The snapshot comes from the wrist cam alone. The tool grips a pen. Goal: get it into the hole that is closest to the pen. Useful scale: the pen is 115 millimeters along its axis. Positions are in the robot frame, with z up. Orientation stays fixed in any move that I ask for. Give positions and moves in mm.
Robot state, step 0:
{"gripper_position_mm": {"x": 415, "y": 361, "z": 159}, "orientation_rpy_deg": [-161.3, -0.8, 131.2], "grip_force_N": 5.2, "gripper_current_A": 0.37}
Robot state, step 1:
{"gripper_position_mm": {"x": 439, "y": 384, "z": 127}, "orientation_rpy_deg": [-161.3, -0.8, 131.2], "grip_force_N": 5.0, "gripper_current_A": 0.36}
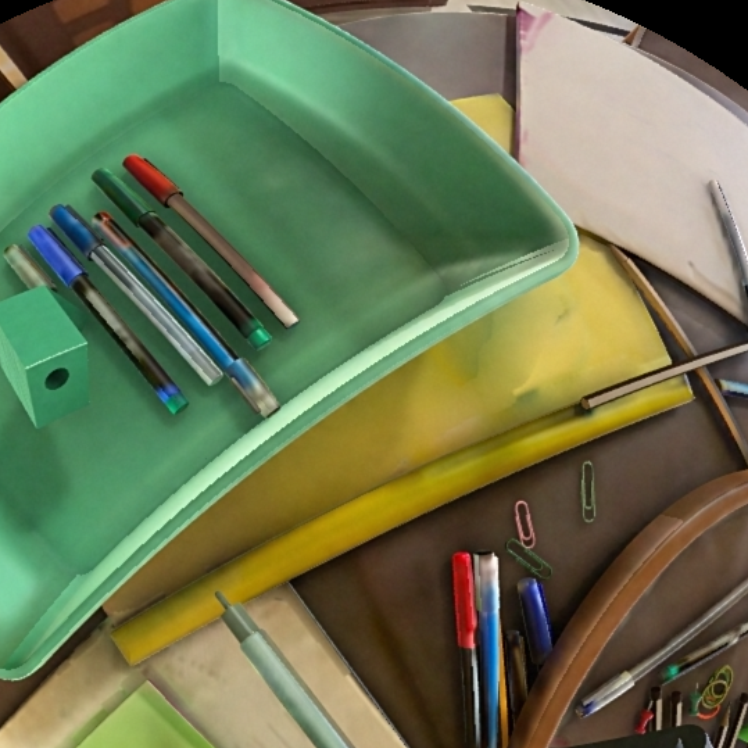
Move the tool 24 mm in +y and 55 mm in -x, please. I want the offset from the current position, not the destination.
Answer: {"x": -55, "y": 24, "z": 0}
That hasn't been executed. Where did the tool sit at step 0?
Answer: {"x": 415, "y": 361, "z": 159}
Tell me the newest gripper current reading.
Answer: 0.36 A
